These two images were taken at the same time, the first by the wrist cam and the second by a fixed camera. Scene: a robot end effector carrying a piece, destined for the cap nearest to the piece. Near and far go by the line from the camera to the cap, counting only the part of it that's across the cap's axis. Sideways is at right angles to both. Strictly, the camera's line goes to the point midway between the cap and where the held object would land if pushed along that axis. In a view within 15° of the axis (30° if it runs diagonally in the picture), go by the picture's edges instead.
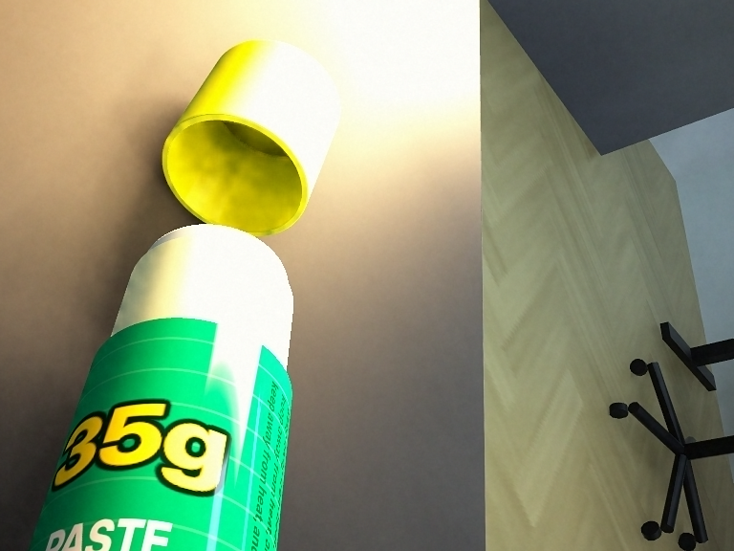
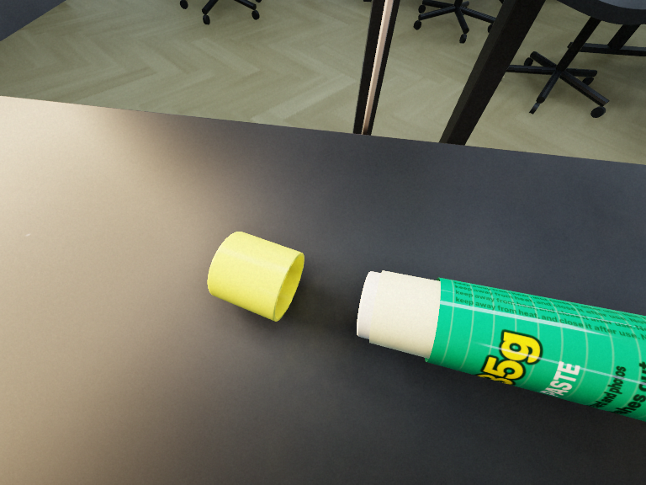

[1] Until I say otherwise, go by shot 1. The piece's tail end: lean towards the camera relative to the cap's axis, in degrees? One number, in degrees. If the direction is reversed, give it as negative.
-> +8
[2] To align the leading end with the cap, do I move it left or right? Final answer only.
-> Left
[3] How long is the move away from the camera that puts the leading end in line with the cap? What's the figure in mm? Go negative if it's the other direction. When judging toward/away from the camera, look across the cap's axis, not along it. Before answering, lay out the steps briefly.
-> Shot 1: leading end at [215, 279], cap at [234, 179]
Shot 2: leading end at [363, 302], cap at [290, 286]
Let g be the gap along the axis, d the offset away from shot 1's camera, and s the offset to the right in shot 1
s ≈ 5.1 mm
In shot 1 it looks 16.5 mm out along the axis: 0.68 g + 0.73 d - 0.02 s = 16.5
In shot 2 it looks 28.3 mm out along the axis: 0.98 g + 0.21 d - 0.04 s = 28.3
Solving: g = 30.3 mm, d = -5.4 mm
Answer: +5.4
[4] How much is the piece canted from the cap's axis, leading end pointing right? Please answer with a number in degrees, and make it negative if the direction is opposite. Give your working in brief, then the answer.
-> Leading end at [215, 279]
50 mm back along its center line: [159, 541]
If it were straight, that would be at [88, 545]
The difference has a component of 59.9 px right
At about 7.89 px/mm, that's 59.9 / 7.89 = 7.6 mm
Its tail end leans asin(7.6 / 50) = 9° that way, so its leading end points left
Answer: -9
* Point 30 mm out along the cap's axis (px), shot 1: [179, 284]
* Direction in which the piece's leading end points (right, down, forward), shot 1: [0.01, -0.66, 0.75]
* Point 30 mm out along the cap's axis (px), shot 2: [358, 312]
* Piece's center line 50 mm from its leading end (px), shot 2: [513, 336]
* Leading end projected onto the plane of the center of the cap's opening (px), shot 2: [290, 275]
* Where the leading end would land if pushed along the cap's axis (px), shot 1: [267, 172]
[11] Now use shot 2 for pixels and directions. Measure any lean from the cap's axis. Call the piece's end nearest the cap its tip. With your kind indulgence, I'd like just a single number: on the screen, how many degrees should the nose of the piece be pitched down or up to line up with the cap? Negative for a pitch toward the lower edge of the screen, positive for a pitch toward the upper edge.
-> +7°
